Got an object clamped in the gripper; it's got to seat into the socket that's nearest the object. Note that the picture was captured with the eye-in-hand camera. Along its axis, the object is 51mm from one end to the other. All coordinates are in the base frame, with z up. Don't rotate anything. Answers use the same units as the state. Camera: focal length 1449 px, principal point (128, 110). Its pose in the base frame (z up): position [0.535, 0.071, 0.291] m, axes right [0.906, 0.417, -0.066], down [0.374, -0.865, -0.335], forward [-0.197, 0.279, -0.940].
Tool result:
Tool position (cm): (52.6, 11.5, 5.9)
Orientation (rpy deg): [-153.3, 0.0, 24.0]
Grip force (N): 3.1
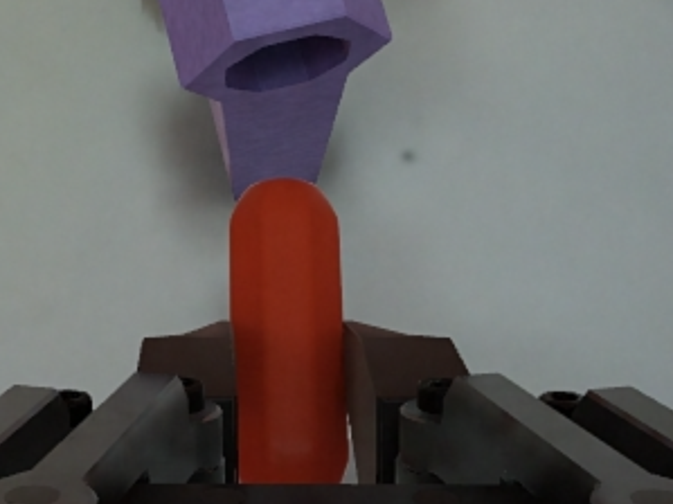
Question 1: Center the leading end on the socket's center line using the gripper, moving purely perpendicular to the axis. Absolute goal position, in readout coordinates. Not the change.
(53.0, 11.8, 7.2)
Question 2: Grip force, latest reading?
3.1 N
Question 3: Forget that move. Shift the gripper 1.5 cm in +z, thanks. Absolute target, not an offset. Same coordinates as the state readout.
(52.6, 11.5, 7.4)
